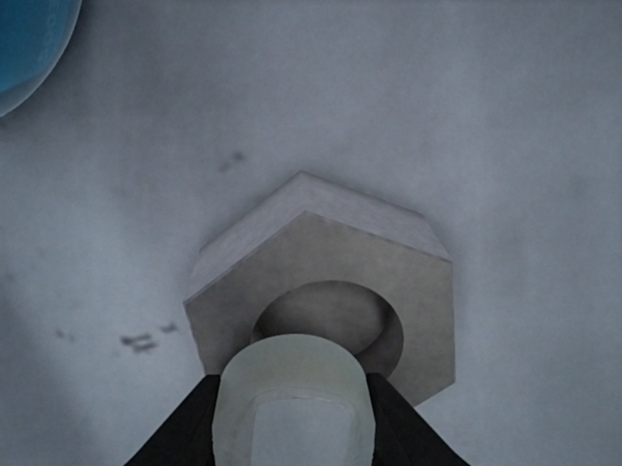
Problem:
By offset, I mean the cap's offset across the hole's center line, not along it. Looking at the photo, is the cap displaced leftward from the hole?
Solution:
Yes

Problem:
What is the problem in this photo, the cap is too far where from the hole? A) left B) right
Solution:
A

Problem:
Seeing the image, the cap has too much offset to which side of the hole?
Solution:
The left

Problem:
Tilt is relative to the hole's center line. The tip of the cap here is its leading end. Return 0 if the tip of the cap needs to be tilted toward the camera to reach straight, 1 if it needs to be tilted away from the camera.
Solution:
1

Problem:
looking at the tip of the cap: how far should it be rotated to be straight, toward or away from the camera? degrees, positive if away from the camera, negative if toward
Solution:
+1.8°

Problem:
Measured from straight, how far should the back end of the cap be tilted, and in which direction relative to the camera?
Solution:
1.8°, toward the camera

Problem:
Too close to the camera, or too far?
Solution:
Too far.

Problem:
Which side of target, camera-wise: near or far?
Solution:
Far.

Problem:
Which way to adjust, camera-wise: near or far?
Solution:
Near.
